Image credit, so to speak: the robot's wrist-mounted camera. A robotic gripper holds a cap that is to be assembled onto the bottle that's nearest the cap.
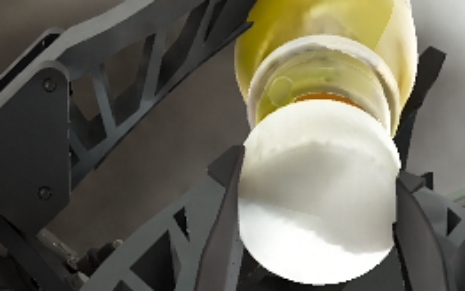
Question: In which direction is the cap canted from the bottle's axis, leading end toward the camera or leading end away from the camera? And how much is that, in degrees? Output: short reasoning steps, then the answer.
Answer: If it were straight, the cap would be seen about 32° from end-on
It's seen about 29° from end-on
Its rear end leans 32 - 29 = 3° toward the camera, so its leading end points away from the camera
Answer: Away, 3 degrees
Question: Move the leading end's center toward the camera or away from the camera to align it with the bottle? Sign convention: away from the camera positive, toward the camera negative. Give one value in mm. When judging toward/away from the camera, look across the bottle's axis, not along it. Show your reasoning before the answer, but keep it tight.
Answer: Leading end at (319, 172), bottle at (318, 141)
Gap along the axis ≈ 6.9 mm
Pushed straight on, it lands at (320, 154)
Its miss has a component of 13.3 px away from the camera
Scale that way ≈ 4.36 px/mm
Offset = 13.3 / 4.36 = 3.1 mm
Answer: -3.1
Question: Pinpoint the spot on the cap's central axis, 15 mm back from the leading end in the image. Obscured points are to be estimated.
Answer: (319, 212)
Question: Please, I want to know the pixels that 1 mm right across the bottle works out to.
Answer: 5.1
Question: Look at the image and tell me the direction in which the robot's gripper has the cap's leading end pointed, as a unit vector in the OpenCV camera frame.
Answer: [0.00, -0.50, 0.86]
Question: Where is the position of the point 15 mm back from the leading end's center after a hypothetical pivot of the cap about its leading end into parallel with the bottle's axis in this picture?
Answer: (317, 215)
